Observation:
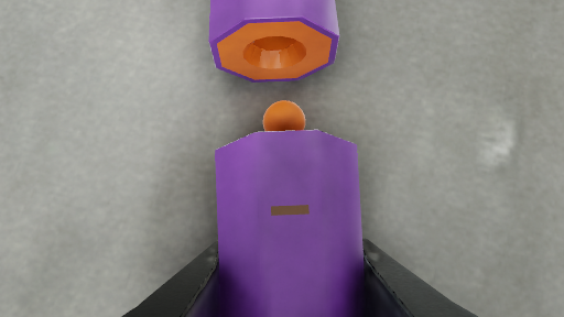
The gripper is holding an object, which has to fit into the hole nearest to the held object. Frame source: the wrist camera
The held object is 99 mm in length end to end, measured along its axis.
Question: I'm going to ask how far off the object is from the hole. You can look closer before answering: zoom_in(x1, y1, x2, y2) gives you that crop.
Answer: zoom_in(150, 0, 410, 260)
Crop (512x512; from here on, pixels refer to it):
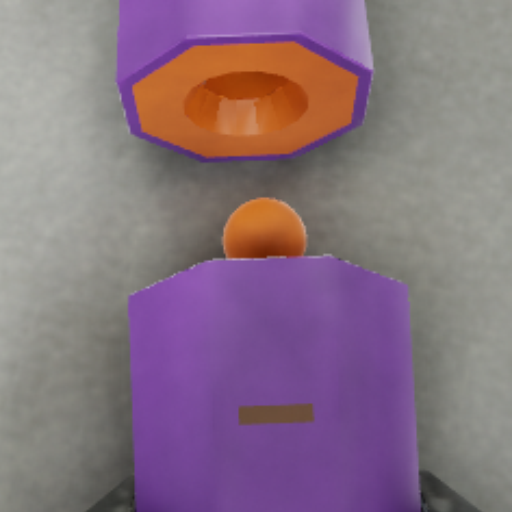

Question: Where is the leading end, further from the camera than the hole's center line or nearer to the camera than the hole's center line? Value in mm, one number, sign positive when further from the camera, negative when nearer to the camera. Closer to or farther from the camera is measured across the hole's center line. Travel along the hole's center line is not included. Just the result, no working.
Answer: -0.7

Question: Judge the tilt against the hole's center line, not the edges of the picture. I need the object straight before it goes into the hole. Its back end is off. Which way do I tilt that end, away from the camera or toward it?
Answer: Away from the camera.

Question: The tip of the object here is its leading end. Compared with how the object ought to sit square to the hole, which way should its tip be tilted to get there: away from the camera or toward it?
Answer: Toward it

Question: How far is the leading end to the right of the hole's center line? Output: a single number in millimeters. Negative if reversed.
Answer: +1.6
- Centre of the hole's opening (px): (246, 104)
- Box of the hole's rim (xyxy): [185, 72, 305, 132]
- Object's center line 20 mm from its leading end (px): (269, 345)
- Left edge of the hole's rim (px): (185, 107)
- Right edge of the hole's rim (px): (306, 101)
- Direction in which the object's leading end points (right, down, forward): [-0.04, -0.94, 0.34]
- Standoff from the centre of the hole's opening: 15.2 mm
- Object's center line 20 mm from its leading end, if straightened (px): (270, 347)
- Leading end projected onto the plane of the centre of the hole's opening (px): (257, 101)
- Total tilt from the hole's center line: 2°
